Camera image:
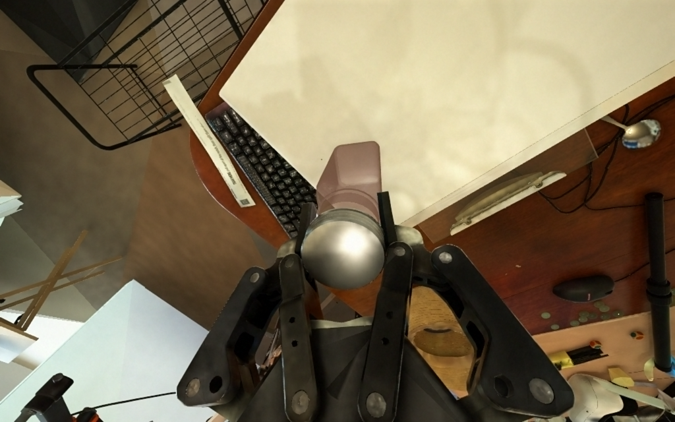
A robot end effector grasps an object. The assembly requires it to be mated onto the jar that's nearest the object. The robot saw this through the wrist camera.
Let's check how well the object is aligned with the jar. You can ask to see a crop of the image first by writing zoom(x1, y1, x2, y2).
zoom(290, 180, 440, 330)
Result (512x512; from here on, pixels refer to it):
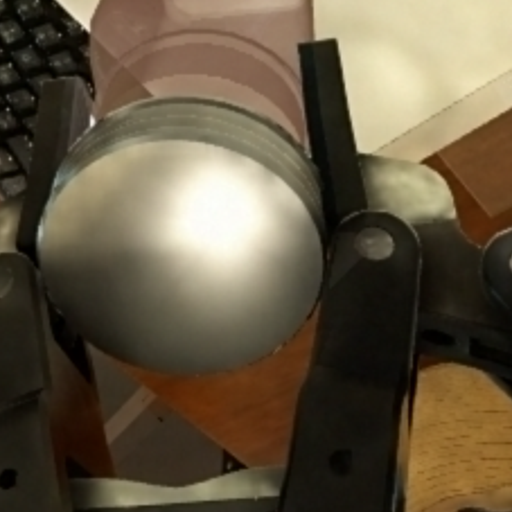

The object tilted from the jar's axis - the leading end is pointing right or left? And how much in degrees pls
right, 1°

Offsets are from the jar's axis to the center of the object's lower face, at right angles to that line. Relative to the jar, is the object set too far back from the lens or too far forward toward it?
Too far back from the lens, 1.7 mm.

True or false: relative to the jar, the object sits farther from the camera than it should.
True

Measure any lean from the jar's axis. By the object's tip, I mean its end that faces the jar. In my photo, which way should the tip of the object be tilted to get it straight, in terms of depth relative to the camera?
Toward the camera

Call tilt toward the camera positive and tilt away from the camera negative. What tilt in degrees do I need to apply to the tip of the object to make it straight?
+7°
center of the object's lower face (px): (188, 221)
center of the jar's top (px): (192, 171)
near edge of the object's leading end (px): (201, 93)
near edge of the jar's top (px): (202, 75)
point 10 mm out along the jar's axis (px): (189, 210)
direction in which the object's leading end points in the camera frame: [0.10, -0.43, 0.90]

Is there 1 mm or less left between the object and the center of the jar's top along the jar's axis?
no
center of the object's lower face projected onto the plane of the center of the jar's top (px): (192, 179)
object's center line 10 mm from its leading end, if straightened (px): (183, 265)
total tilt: 7°
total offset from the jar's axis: 1.7 mm
